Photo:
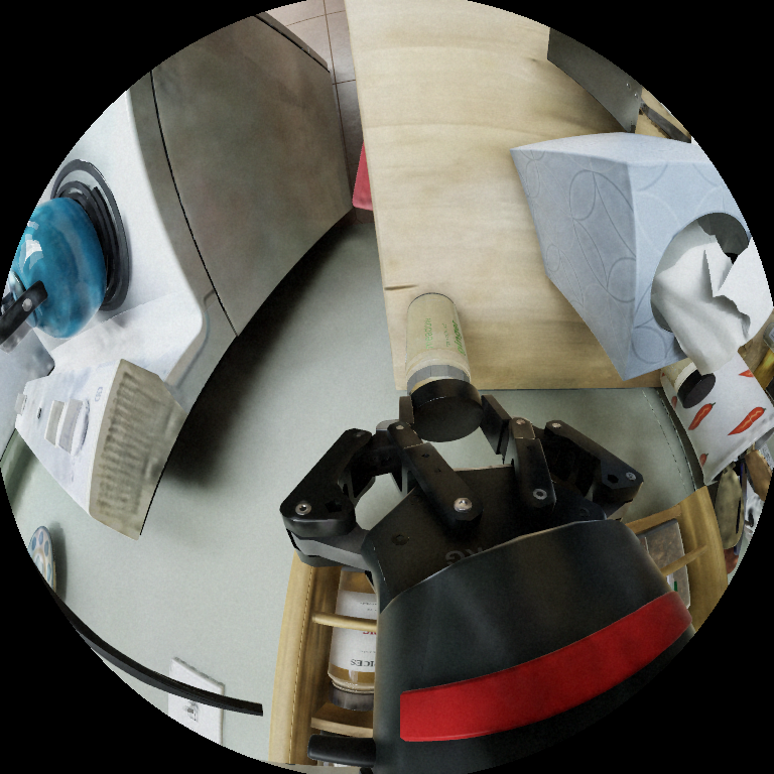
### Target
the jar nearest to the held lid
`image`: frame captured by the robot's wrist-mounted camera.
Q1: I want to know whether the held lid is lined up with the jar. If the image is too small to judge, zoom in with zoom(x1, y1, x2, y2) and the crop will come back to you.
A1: zoom(390, 330, 500, 440)
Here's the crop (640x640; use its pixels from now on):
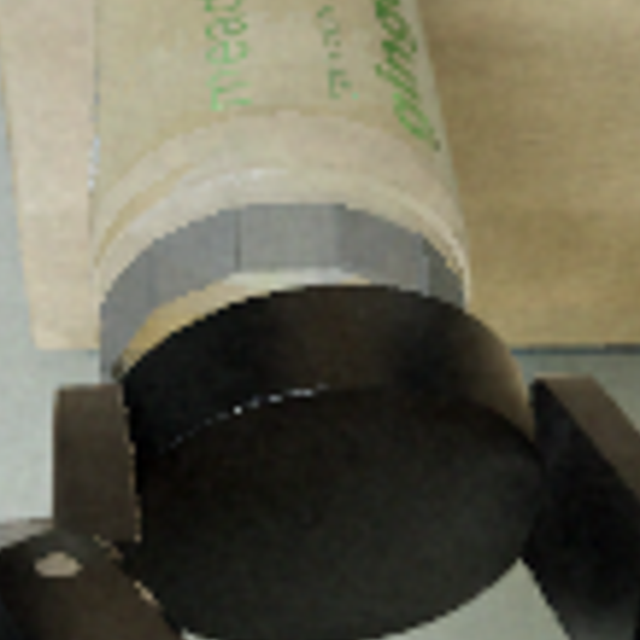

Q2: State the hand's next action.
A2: Tilt the held lid's rear end 4° left, pivoting on its leading end. Shift the held lid 0.003 m left and 0.003 m towards the camera. Then slide it straight on.

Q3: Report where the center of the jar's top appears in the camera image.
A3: (287, 390)

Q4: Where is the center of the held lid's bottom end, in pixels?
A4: (313, 435)

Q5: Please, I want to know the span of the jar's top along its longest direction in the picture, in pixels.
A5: 373

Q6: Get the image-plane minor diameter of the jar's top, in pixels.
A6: 239

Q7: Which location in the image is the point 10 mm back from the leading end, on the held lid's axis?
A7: (325, 505)

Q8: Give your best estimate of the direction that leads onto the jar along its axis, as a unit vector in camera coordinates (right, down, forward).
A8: [0.08, -0.74, 0.67]

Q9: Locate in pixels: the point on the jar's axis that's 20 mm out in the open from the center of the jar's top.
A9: (295, 535)

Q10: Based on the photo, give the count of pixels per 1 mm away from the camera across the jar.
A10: 5.7

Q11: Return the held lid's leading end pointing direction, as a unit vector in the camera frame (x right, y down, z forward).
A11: [0.01, -0.72, 0.69]

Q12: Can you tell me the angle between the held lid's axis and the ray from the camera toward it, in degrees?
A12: 51

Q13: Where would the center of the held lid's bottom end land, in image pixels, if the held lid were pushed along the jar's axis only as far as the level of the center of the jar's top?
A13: (311, 406)

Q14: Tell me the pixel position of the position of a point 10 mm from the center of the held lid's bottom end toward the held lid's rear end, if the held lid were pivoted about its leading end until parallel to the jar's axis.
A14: (318, 506)

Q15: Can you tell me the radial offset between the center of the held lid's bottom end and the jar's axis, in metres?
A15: 0.004
